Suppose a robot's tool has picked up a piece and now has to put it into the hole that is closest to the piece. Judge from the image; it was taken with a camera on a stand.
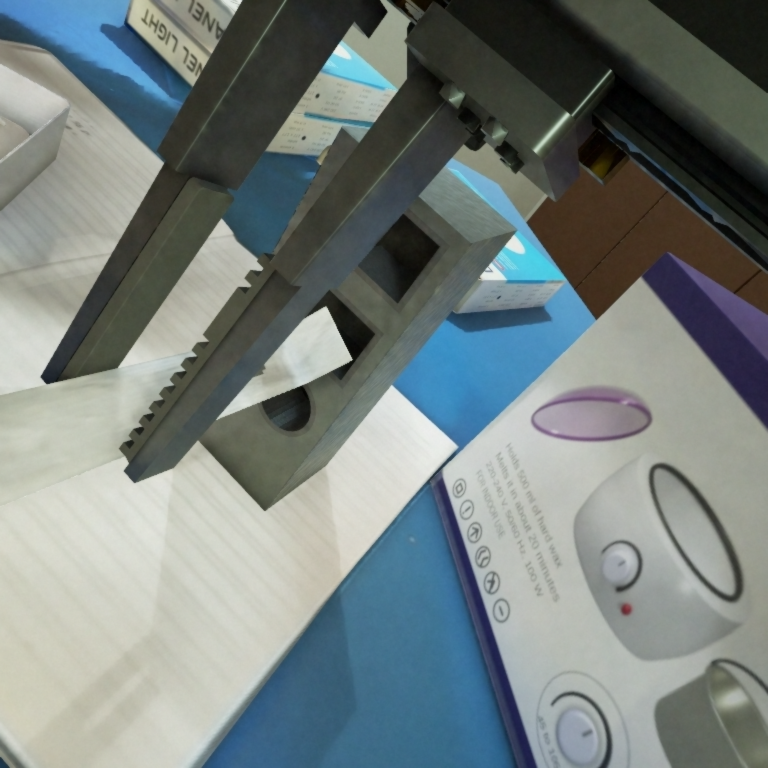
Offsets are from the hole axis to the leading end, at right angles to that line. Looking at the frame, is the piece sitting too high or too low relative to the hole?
Too low

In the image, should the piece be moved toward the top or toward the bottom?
Top

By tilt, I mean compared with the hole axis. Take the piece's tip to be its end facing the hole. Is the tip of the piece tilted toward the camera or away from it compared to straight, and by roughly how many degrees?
Away from the camera, 7°

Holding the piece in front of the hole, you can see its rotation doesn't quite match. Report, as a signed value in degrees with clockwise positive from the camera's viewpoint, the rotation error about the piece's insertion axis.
+22 degrees

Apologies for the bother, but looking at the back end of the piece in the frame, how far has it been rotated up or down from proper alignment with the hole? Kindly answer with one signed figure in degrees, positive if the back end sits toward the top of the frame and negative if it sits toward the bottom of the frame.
+3°

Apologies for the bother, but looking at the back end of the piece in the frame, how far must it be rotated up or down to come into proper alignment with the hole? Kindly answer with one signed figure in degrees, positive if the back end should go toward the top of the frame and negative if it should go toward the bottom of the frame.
-3°

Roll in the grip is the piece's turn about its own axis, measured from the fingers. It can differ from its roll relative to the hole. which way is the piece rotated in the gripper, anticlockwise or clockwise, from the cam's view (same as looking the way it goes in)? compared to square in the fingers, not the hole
clockwise

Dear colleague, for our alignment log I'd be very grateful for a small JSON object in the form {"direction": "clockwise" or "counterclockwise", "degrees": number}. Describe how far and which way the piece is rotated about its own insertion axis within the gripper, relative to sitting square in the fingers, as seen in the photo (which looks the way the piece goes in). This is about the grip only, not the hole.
{"direction": "clockwise", "degrees": 21}

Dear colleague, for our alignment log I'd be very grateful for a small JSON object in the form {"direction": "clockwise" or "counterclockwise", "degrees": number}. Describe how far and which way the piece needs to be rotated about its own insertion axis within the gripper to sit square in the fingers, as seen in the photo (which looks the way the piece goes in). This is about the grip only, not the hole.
{"direction": "counterclockwise", "degrees": 21}

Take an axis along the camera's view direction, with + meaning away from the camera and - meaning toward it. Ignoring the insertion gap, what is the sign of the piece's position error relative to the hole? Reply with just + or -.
+

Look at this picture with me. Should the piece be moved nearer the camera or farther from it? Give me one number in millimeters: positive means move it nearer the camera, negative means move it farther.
+2.3 mm

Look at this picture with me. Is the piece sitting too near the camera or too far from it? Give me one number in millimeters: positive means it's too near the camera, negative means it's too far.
-2.3 mm
